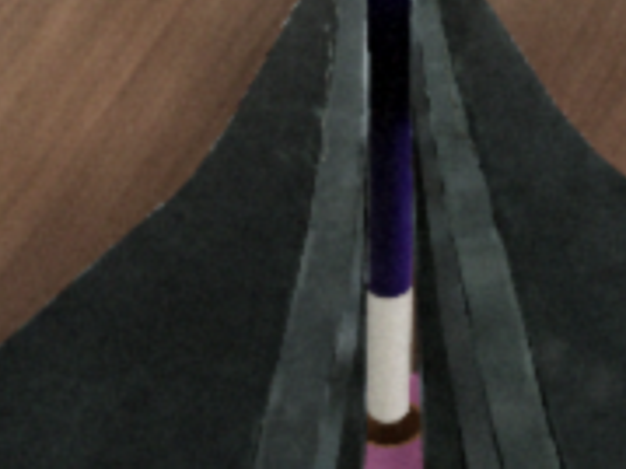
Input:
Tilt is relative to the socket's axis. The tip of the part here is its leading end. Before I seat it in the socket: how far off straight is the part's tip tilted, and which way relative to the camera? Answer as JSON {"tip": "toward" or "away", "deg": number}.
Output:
{"tip": "away", "deg": 8}
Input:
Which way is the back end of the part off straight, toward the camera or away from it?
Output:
Toward the camera, by 8°.
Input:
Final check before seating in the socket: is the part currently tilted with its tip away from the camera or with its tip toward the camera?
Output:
It is tilted with its tip 8° away from the camera.
